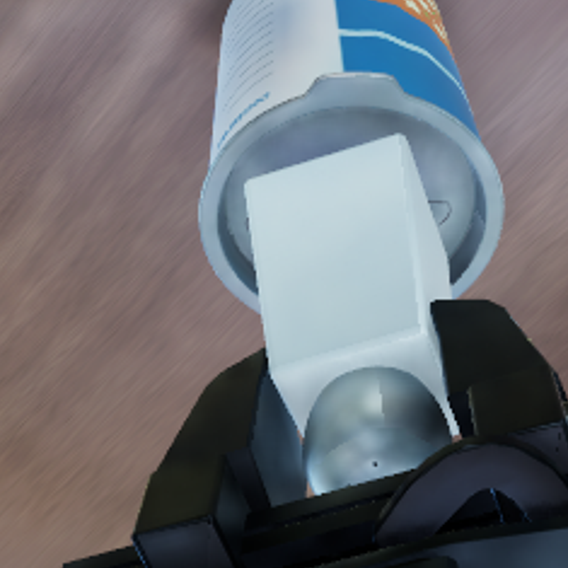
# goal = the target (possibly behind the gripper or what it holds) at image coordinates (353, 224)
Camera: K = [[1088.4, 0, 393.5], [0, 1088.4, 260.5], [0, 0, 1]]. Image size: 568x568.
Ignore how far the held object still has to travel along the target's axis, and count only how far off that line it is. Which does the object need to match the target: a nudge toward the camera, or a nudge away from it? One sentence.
It needs a nudge away from the camera.

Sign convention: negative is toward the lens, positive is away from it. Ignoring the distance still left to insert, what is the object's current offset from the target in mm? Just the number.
-2.6

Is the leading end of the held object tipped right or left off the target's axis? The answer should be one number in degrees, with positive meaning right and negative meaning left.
-1

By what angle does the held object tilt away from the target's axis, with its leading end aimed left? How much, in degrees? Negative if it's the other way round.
1

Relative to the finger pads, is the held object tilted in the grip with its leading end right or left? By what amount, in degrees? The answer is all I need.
0 degrees

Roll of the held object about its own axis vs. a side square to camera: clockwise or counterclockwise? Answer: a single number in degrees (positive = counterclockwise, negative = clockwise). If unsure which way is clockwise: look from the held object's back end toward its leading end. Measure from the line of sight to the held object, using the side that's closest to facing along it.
12

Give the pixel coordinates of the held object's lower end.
[349, 220]

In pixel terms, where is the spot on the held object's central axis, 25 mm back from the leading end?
[358, 296]

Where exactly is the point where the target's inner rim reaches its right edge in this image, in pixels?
[486, 212]

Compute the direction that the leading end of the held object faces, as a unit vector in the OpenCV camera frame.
[-0.10, -0.62, 0.78]

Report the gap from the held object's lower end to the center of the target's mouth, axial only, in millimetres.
2.1

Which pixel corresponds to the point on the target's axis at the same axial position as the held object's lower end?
[353, 230]

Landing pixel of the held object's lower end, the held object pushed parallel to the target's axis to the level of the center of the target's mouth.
[349, 215]
